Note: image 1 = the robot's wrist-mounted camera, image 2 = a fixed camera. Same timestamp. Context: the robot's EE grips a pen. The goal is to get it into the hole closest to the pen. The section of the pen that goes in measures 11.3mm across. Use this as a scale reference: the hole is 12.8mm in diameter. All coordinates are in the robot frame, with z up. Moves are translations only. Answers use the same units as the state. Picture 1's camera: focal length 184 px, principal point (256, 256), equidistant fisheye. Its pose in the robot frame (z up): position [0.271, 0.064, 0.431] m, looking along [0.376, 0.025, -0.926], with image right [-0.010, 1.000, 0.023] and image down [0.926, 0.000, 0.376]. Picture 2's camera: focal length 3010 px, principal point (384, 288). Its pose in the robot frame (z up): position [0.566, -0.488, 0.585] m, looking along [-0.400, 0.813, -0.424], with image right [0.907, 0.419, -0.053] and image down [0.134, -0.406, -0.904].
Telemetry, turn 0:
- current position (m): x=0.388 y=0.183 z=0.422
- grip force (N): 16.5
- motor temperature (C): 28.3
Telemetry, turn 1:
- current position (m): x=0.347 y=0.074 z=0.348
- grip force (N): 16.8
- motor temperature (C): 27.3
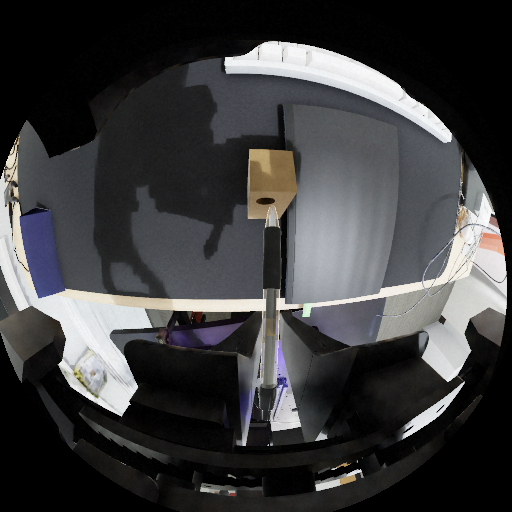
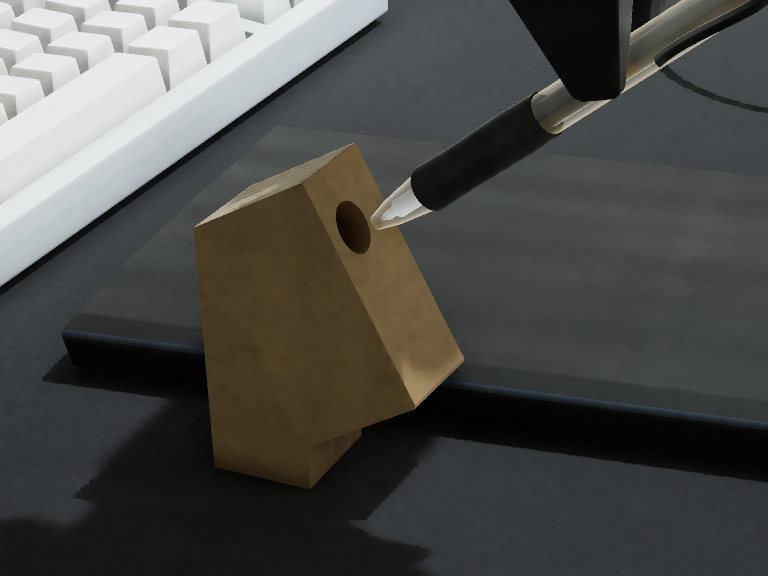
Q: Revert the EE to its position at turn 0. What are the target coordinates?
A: x=0.388 y=0.183 z=0.422
